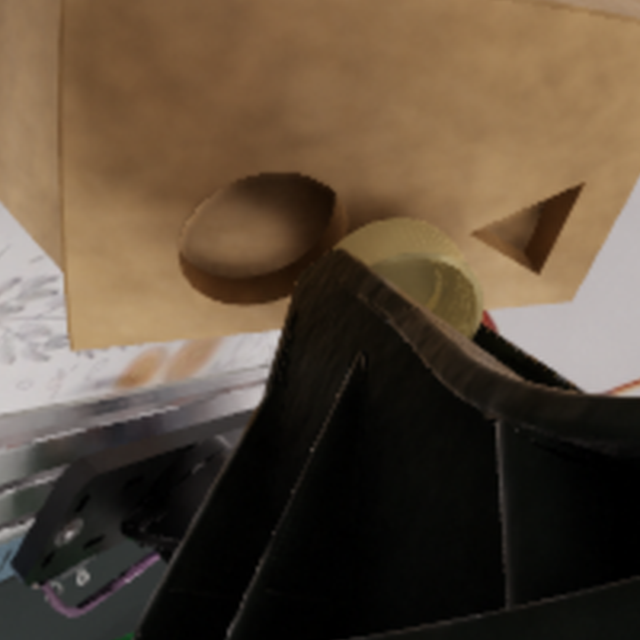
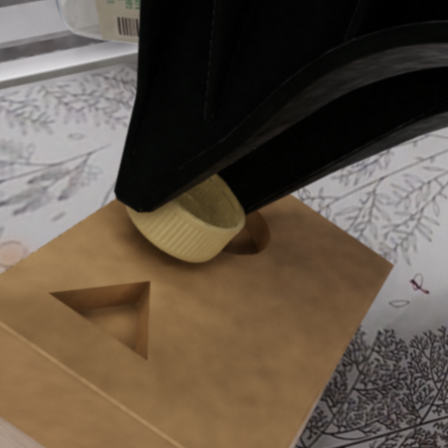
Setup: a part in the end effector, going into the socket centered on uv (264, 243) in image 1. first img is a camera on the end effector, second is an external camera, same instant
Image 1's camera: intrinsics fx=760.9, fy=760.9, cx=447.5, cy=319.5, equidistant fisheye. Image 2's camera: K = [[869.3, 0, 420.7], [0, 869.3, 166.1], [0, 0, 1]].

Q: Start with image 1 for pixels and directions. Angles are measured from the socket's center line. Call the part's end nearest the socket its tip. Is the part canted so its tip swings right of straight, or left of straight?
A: Right
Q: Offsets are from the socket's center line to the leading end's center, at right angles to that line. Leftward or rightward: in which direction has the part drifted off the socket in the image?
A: Rightward
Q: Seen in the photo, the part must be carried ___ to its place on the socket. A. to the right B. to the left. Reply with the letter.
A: B
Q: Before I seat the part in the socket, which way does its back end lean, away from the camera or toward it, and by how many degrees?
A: Toward the camera, by 11.7 degrees.
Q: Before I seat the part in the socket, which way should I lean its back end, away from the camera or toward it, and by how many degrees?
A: Away from the camera, by 11.7 degrees.
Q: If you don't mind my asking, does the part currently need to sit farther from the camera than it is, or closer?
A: closer
